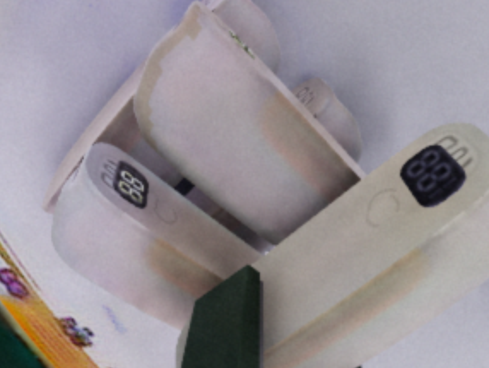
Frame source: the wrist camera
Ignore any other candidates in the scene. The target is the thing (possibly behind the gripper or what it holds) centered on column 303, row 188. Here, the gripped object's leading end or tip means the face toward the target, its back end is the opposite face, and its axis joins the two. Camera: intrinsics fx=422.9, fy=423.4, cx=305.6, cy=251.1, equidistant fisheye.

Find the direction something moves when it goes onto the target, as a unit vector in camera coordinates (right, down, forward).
[-0.25, -0.64, 0.73]
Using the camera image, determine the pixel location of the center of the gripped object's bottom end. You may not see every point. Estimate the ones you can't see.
(327, 251)
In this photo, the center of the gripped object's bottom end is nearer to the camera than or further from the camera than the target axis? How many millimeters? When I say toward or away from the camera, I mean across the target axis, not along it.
Further, 20 mm
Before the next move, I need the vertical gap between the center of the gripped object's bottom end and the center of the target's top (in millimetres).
7 mm
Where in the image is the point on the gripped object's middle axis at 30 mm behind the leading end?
(353, 325)
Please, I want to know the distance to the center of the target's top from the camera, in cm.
12.3 cm
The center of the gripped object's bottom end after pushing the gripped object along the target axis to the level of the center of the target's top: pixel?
(321, 236)
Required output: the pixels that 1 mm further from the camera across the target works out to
2.8
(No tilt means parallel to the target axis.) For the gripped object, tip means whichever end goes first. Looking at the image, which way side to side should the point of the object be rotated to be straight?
Left
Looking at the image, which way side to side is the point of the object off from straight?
Right
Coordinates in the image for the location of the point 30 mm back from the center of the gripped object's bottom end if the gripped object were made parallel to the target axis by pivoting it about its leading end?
(360, 324)
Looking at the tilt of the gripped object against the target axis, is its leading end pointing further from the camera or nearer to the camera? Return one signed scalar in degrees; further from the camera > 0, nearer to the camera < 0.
1
